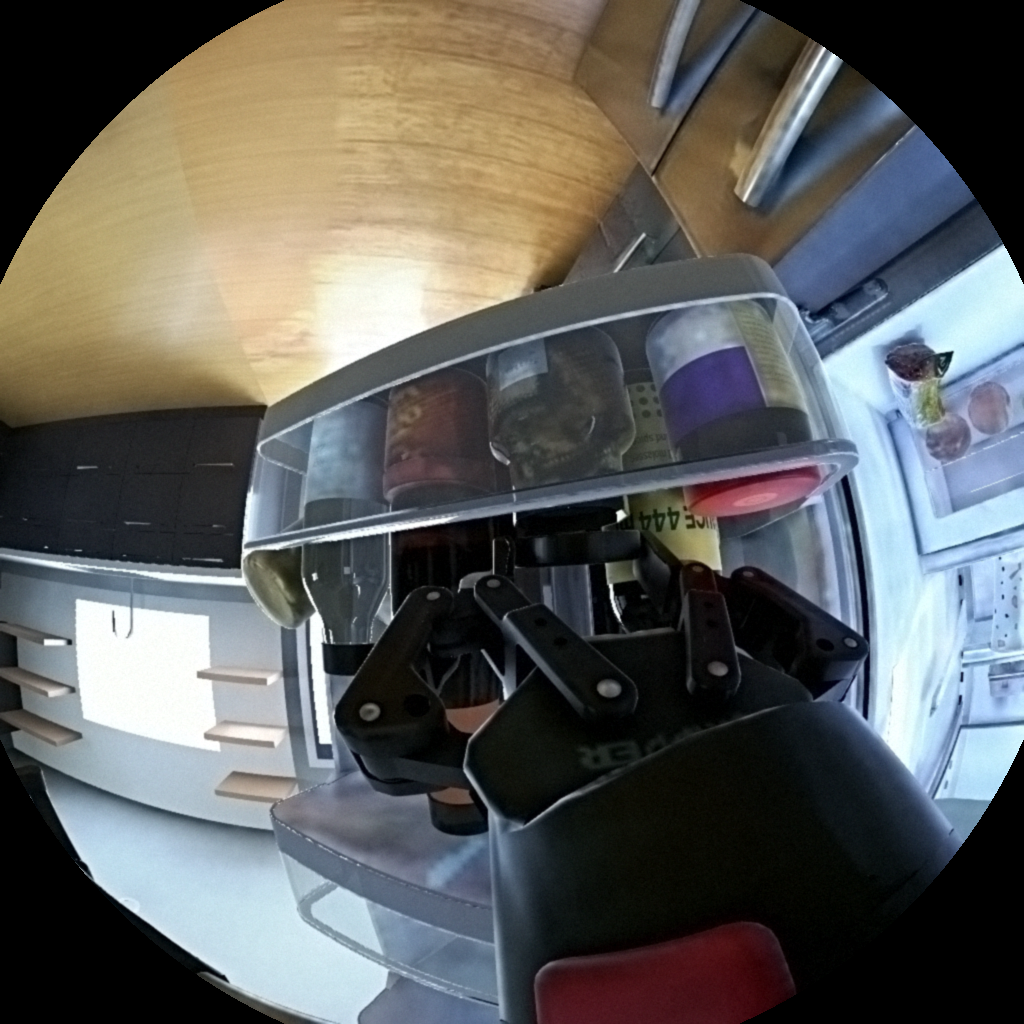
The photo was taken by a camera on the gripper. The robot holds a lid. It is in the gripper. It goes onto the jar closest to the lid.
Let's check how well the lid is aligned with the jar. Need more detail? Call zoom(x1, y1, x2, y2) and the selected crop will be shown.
zoom(460, 420, 670, 630)
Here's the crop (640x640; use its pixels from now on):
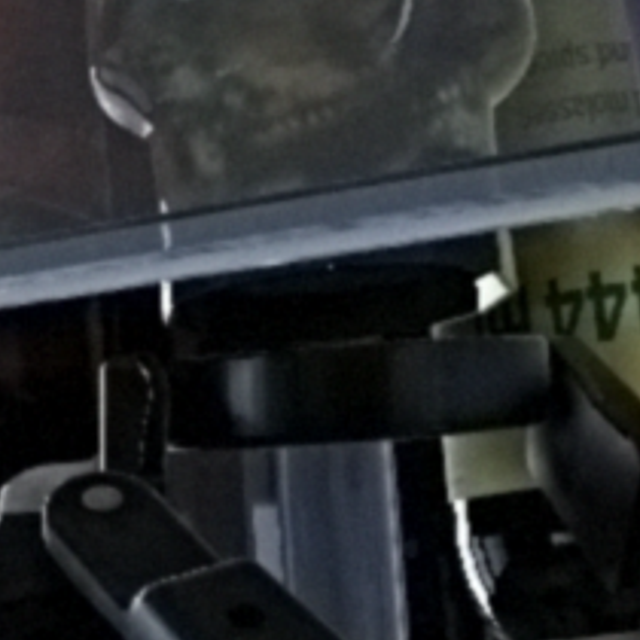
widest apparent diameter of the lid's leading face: 408 px
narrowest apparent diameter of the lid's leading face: 18 px
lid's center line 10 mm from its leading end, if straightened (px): (348, 422)

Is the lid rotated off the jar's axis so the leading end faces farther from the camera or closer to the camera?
closer

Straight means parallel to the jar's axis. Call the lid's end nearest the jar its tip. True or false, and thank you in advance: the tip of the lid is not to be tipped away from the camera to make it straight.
False
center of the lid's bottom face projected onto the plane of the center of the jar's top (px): (339, 307)
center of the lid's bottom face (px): (343, 353)
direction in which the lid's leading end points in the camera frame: [-0.06, -0.99, 0.11]
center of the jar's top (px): (340, 311)
